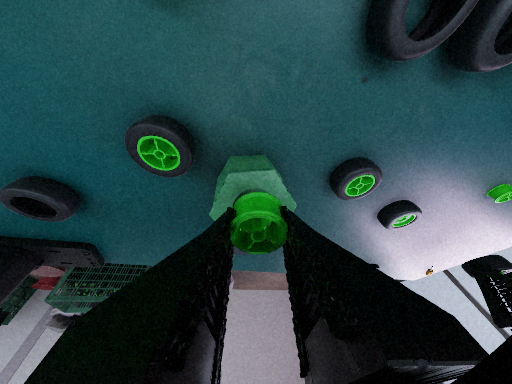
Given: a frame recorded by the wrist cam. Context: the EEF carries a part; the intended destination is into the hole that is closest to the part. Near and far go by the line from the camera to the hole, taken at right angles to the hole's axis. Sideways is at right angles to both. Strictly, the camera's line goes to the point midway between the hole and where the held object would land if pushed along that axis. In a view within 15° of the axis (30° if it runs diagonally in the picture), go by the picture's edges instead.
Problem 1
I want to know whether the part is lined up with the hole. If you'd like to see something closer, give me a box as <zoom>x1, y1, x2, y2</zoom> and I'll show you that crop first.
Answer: <zoom>180, 130, 300, 250</zoom>
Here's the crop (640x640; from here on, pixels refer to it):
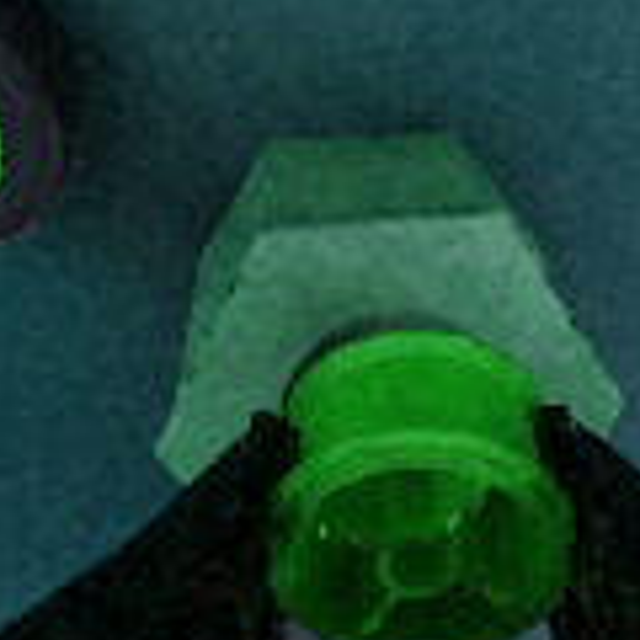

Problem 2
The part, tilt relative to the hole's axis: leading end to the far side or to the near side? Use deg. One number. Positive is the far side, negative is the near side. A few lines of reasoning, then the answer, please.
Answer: Leading end at [416, 438]
20 mm back along its center line: [418, 556]
If it were straight, that would be at [444, 503]
The difference has a component of 44.8 px to the far side
At about 8.69 px/mm, that's 44.8 / 8.69 = 5.2 mm
Its rear end leans asin(5.2 / 20) = 15° that way, so its leading end points to the near side
Answer: -15

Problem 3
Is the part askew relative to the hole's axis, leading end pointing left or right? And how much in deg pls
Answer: 13° right

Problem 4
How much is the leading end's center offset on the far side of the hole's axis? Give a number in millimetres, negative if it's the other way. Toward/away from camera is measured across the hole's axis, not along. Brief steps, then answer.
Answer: Leading end at [416, 438], hole at [397, 426]
Gap along the axis ≈ 19.9 mm
Pushed straight in, it lands at [397, 394]
Its miss has a component of 29.6 px to the near side
Scale that way ≈ 6.24 px/mm
Offset = 29.6 / 6.24 = 4.7 mm
Answer: -4.7
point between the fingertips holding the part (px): [415, 453]
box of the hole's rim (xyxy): [279, 311, 511, 534]
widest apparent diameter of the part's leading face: 268 px
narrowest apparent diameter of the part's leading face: 211 px
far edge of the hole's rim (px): [437, 525]
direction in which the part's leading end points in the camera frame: [0.00, -0.51, 0.86]
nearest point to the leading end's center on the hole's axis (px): [416, 475]
